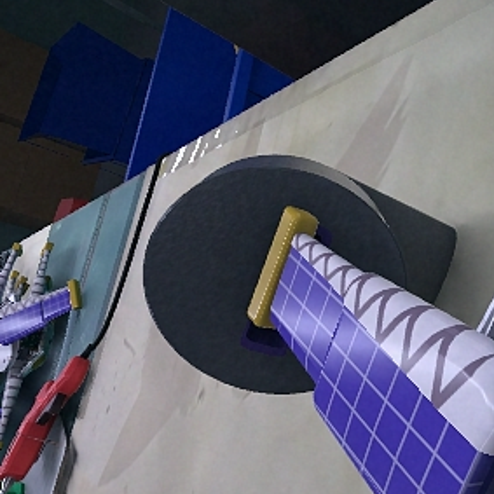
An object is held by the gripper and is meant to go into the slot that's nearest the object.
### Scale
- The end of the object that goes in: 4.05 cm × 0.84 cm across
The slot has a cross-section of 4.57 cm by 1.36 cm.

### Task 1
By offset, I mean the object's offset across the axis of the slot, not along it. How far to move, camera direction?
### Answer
12 mm away from the camera.
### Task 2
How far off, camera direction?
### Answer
12 mm too close to the camera.
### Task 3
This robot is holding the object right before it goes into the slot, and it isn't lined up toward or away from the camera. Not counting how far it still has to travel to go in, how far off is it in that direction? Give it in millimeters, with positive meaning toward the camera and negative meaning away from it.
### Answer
+12 mm
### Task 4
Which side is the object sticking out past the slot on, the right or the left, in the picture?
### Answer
left
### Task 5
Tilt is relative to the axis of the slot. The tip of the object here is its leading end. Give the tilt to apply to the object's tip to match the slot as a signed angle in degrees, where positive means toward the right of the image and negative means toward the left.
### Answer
+24°
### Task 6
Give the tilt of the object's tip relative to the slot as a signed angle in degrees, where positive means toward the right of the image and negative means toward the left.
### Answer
-24°
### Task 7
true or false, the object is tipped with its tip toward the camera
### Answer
true
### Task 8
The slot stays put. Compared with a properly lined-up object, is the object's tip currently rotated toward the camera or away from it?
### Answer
The tip is rotated 4° toward the camera.
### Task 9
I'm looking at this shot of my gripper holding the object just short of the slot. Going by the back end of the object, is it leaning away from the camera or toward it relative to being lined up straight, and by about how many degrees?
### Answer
Away from the camera, 4°
